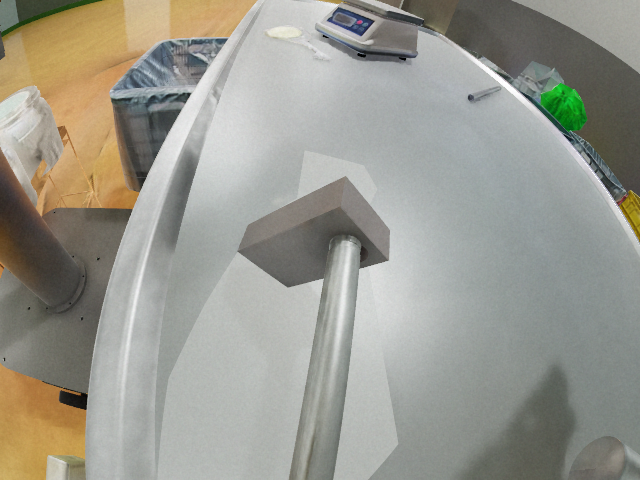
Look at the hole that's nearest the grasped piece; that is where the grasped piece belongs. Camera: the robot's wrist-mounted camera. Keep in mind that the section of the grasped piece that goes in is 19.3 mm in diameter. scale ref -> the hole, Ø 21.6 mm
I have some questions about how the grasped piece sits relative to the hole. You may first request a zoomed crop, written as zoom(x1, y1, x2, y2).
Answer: zoom(280, 200, 420, 340)
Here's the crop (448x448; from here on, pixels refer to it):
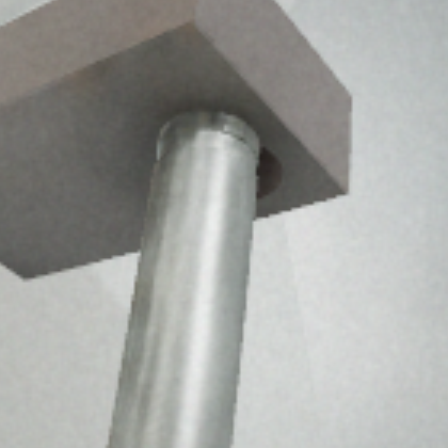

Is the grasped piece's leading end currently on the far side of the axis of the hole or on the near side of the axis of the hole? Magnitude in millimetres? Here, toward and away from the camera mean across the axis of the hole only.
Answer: 9.7 mm to the near side

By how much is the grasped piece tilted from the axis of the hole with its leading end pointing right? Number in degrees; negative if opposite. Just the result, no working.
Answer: -1

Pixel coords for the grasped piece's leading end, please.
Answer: (209, 139)

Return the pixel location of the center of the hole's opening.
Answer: (228, 170)

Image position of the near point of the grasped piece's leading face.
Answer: (213, 107)

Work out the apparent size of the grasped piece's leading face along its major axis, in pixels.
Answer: 101

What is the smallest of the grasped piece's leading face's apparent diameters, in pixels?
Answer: 62

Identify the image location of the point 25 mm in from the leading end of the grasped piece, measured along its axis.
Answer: (196, 252)

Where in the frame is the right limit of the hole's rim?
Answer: (282, 177)

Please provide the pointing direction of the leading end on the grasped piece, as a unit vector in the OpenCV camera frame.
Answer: [0.15, -0.78, 0.61]

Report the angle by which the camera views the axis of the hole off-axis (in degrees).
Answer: 54

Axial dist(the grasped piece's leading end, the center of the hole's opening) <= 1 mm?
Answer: yes

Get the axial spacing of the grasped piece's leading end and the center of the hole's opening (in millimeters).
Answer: 0.3

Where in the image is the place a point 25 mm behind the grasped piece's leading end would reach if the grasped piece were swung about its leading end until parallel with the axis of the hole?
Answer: (193, 251)
